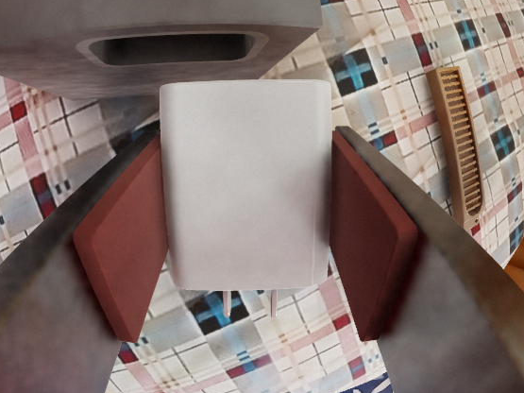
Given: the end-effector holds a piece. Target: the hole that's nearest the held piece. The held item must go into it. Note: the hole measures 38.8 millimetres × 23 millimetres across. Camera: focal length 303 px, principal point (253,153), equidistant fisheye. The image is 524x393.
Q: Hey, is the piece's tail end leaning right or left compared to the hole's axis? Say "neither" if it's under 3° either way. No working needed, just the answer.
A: neither
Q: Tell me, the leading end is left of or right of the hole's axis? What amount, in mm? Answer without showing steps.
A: 17.0 mm right
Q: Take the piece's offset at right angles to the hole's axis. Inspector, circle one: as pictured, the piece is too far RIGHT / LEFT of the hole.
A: Right
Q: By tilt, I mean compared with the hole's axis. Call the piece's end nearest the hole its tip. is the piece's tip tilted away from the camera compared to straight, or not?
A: no
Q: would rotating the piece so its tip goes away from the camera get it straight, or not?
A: yes
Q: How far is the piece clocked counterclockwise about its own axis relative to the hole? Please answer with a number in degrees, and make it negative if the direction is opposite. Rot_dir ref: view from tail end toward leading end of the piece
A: 11.2
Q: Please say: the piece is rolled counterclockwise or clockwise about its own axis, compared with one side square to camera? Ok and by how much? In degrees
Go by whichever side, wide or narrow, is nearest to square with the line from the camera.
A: 0.3° counterclockwise
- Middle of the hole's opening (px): (172,50)
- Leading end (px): (245,85)
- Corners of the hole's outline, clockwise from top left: (81,42), (262,34), (243,60), (107,67)
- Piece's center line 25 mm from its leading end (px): (247,191)
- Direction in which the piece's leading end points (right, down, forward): [-0.02, -1.00, -0.10]
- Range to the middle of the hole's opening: 7.6 cm
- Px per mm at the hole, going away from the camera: 1.3
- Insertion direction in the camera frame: [-0.05, -1.00, -0.06]
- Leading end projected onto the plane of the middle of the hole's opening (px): (243,45)
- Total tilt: 2.7°
